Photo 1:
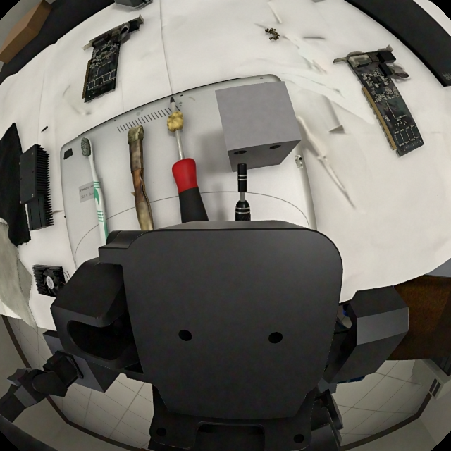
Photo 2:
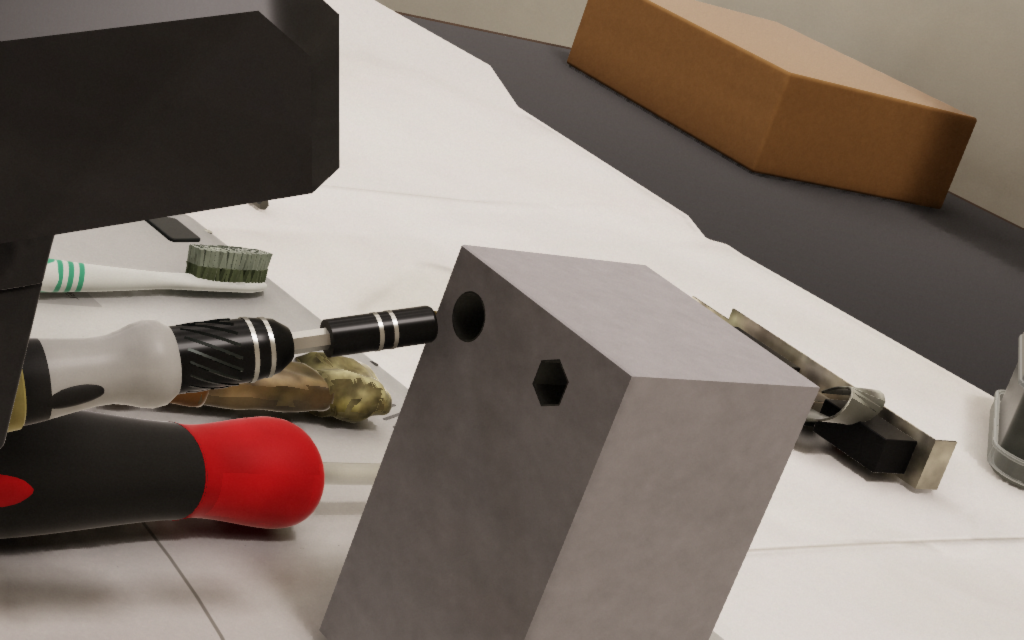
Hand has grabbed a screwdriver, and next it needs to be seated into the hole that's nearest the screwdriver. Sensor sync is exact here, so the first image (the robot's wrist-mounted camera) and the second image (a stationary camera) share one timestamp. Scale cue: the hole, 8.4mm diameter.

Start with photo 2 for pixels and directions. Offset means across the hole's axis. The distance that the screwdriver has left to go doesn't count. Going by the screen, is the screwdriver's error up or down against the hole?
The error is down on the screen.
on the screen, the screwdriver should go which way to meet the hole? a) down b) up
b
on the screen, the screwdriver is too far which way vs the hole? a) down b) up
a
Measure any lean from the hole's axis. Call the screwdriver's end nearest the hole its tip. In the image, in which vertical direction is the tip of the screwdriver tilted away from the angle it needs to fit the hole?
Up
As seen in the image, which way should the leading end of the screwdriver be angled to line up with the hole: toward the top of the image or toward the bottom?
bottom
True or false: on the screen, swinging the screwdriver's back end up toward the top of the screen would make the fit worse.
False
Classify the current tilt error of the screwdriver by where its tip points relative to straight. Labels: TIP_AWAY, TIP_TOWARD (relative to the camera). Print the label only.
TIP_TOWARD
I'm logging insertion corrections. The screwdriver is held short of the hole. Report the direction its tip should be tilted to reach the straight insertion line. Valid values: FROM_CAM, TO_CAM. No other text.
FROM_CAM
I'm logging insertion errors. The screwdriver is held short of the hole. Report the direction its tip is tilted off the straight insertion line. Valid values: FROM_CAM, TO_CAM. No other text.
TO_CAM
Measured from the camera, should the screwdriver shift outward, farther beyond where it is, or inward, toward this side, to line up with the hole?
Inward
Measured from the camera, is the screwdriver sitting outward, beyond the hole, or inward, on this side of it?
Outward
